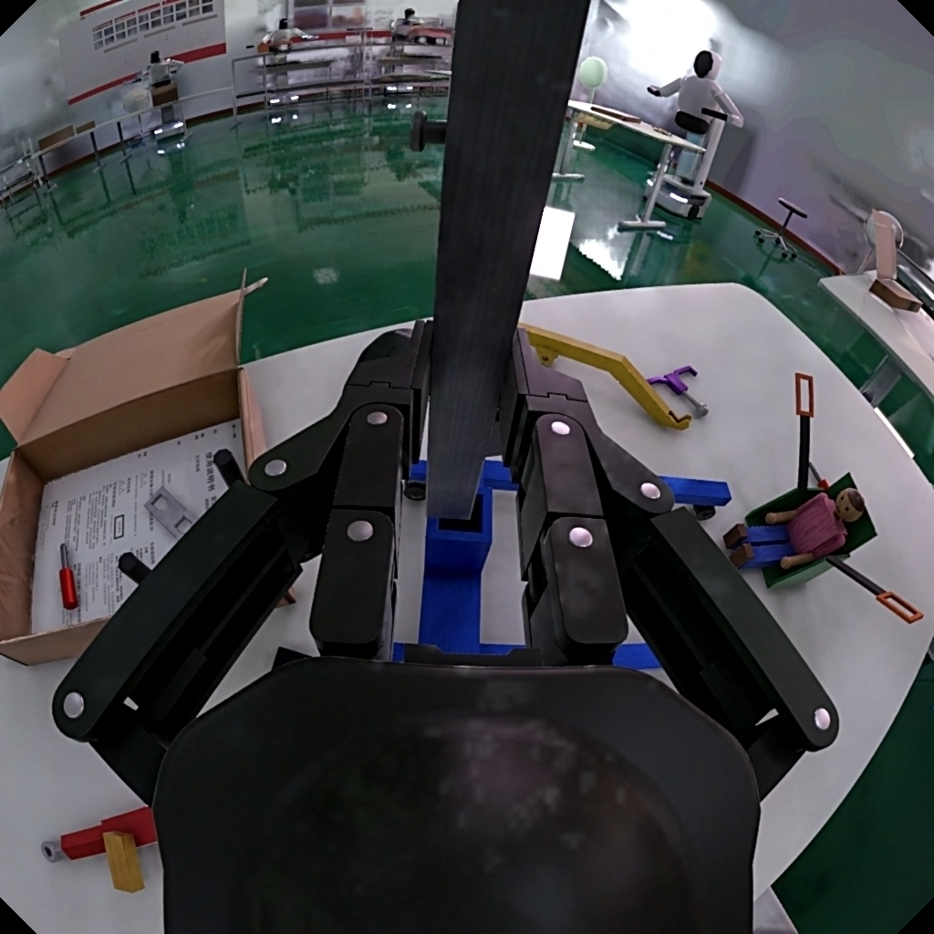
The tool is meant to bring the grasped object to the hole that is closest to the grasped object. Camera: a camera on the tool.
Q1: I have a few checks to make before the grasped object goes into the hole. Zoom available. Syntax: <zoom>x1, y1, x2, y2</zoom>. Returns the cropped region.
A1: <zoom>360, 390, 550, 580</zoom>
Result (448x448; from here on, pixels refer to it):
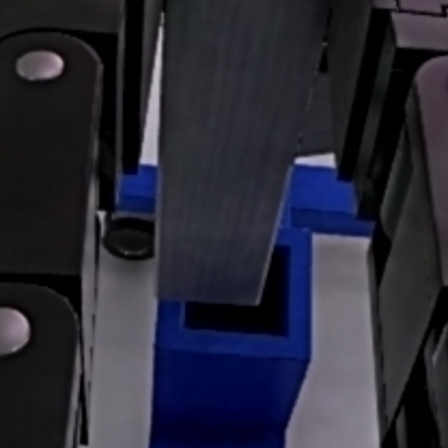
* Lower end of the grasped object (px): [208, 257]
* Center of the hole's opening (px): [236, 286]
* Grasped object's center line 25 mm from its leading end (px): [217, 190]
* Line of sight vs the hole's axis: 30°
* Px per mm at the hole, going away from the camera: 4.1
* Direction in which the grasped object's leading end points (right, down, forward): [-0.10, 0.52, 0.85]
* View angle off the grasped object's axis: 27°
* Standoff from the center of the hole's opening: 17.9 mm
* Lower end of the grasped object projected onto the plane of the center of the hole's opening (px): [202, 302]
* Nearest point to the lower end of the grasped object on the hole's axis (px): [244, 241]
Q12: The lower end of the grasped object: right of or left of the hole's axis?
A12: Left
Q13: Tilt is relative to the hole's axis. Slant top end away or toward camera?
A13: away
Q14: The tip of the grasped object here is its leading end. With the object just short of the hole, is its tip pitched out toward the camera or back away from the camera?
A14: Back away from the camera
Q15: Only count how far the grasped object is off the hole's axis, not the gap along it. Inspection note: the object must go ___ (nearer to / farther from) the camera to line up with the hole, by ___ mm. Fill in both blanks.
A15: Farther from, 4.9 mm
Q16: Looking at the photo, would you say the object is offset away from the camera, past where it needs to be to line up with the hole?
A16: No
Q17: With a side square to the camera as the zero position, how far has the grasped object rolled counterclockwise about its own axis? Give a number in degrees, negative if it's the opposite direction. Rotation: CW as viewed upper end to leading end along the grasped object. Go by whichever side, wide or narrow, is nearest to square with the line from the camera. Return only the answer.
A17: 4
